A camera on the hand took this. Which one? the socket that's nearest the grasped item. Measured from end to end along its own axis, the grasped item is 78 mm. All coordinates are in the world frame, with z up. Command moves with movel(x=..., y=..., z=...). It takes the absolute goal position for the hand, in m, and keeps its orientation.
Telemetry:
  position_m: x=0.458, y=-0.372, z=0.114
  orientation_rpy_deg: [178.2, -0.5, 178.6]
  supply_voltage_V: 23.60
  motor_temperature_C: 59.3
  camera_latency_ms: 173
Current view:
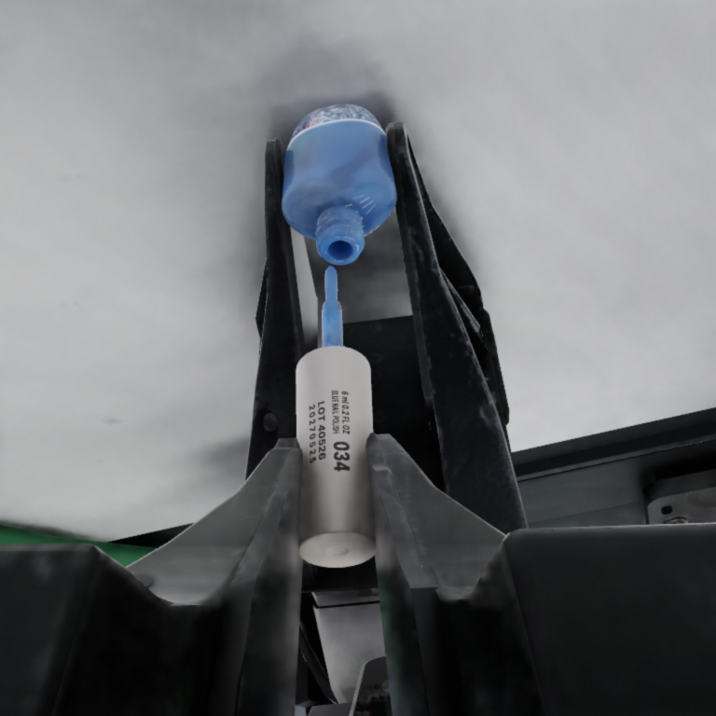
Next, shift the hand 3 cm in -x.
movel(x=0.428, y=-0.372, z=0.114)

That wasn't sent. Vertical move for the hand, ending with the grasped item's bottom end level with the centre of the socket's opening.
movel(x=0.458, y=-0.372, z=0.110)
